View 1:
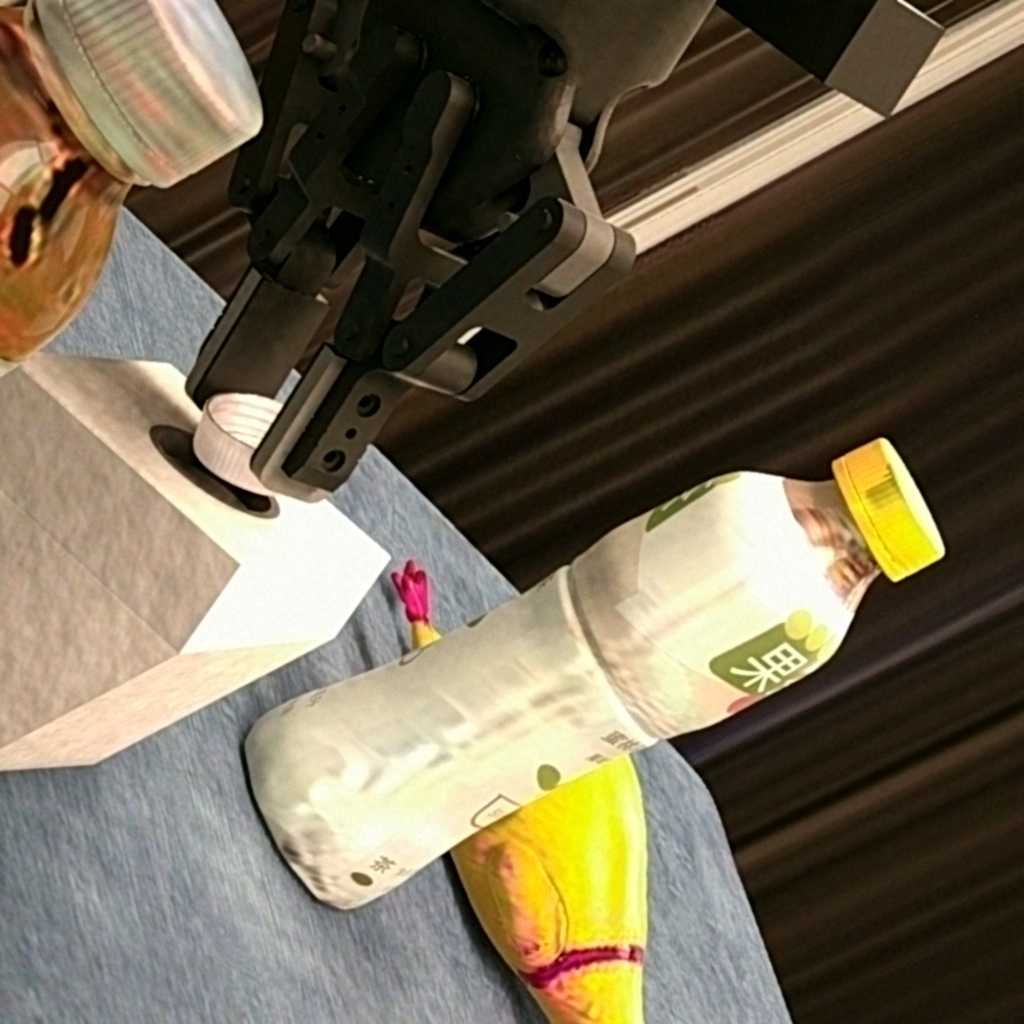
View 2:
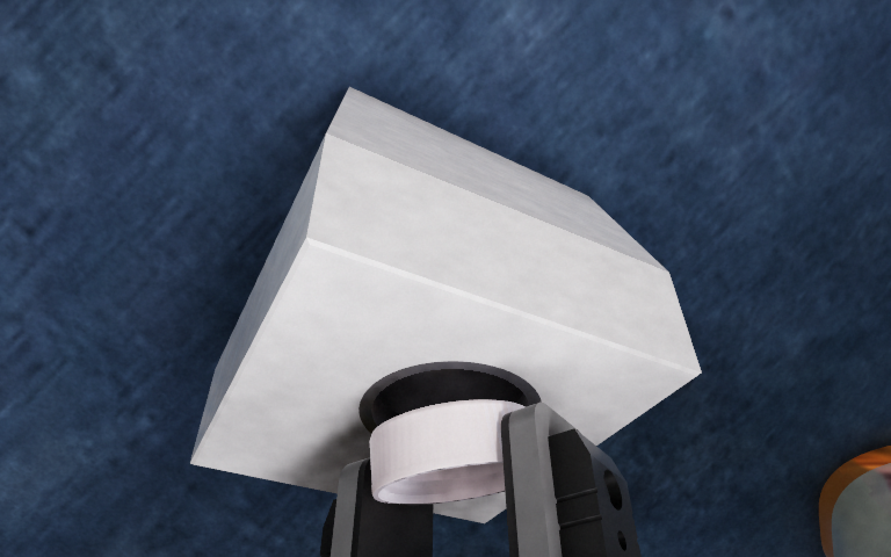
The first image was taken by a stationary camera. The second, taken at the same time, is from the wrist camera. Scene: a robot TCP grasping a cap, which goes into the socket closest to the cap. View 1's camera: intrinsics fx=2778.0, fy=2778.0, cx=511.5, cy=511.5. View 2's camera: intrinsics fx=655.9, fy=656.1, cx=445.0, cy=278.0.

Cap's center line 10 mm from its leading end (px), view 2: [458, 477]

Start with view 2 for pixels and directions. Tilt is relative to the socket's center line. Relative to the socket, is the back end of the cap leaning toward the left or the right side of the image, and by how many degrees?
Toward the right side, 7.2 degrees

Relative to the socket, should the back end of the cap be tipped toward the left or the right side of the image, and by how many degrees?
Toward the left side, 7.2 degrees
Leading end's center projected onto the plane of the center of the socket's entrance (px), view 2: [450, 395]

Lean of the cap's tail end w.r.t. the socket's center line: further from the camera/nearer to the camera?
Further
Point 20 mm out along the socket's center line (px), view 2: [452, 507]
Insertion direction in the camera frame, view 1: [-0.57, 0.79, 0.24]
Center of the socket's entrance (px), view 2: [450, 413]
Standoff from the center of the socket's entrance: 7 mm
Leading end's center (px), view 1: [253, 465]

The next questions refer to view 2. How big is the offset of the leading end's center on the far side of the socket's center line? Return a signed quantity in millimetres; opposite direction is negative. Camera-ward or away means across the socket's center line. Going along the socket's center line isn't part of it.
-7

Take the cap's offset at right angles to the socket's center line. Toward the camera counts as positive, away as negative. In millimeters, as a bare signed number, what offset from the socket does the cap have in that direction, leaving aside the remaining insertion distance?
7
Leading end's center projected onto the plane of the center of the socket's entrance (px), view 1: [239, 486]
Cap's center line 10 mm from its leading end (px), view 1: [266, 430]
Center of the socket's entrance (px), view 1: [215, 471]
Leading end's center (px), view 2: [451, 425]

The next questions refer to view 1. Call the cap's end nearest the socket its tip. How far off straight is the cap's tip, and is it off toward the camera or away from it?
8.5°, away from the camera

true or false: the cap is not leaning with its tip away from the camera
false

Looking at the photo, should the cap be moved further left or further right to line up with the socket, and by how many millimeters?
Further left, 7 mm
